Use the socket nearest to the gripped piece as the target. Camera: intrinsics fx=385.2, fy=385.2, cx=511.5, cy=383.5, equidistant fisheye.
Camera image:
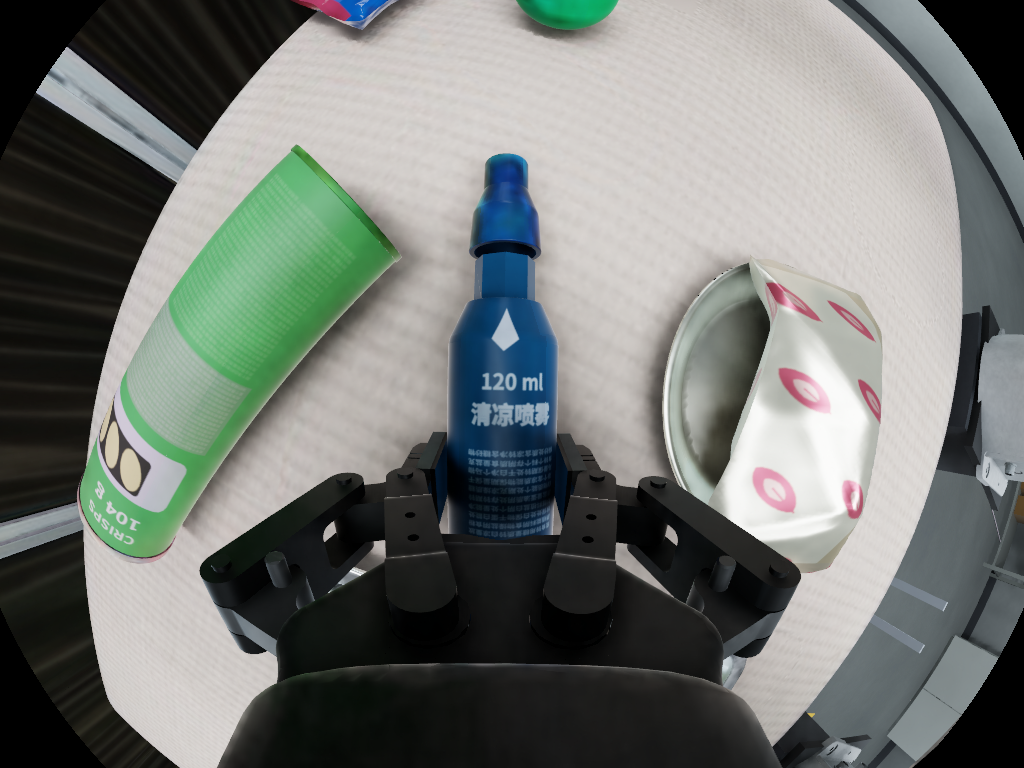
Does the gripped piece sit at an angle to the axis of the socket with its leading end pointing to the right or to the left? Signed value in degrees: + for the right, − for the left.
0

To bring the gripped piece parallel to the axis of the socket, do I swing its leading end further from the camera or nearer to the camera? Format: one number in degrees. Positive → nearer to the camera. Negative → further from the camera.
-1

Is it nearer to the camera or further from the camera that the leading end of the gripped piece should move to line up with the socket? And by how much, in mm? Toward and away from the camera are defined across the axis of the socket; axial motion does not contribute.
1.7 mm further
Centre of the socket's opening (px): (505, 253)
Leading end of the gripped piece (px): (505, 261)
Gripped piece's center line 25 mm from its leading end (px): (503, 323)
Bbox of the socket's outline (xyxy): [474, 242, 536, 262]
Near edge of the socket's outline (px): (505, 242)
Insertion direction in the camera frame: [0.01, -1.00, 0.01]
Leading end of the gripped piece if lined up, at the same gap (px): (504, 262)
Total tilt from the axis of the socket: 1 degree
